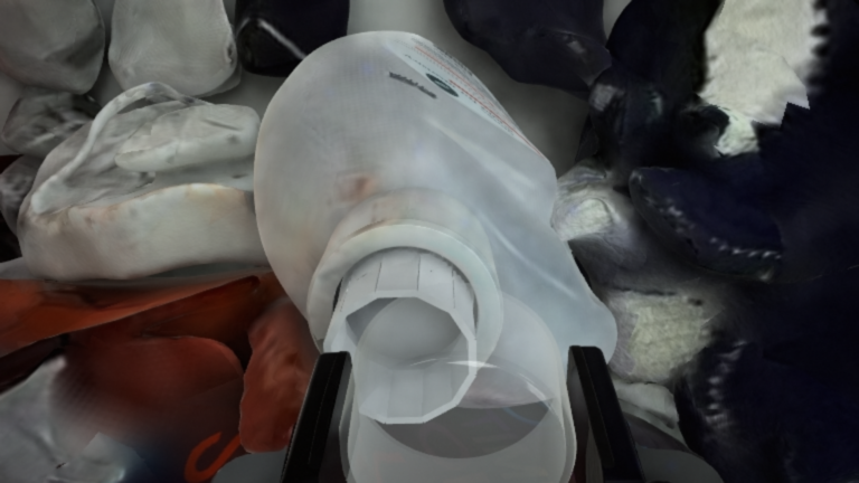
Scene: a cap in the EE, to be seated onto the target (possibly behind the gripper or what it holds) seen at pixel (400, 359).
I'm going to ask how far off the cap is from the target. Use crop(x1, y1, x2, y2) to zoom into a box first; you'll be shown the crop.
crop(180, 3, 660, 483)
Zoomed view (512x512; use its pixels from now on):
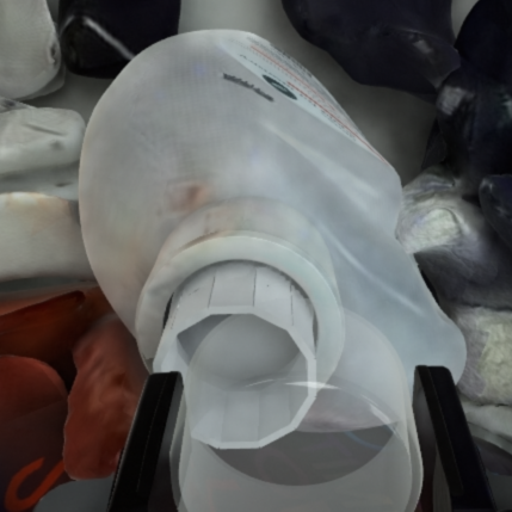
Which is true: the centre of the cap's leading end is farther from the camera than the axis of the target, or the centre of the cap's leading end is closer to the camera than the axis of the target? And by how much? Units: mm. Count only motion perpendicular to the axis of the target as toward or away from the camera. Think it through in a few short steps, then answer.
Leading end at [295, 399], target at [235, 380]
Gap along the axis ≈ 22.4 mm
Pushed straight on, it lands at [293, 347]
Its miss has a component of 34.6 px closer to the camera
Scale that way ≈ 3.72 px/mm
Offset = 34.6 / 3.72 = 9.3 mm
=> Closer, 9.3 mm
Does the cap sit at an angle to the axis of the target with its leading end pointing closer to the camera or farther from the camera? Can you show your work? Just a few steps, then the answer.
If it were straight, the cap would be seen about 32° from end-on
It's seen about 34° from end-on
Its rear end leans 34 - 32 = 2° farther from the camera, so its leading end points closer to the camera
=> Closer
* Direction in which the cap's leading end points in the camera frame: [0.04, -0.38, 0.93]
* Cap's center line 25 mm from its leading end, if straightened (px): [299, 477]
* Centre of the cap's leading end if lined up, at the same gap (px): [229, 435]
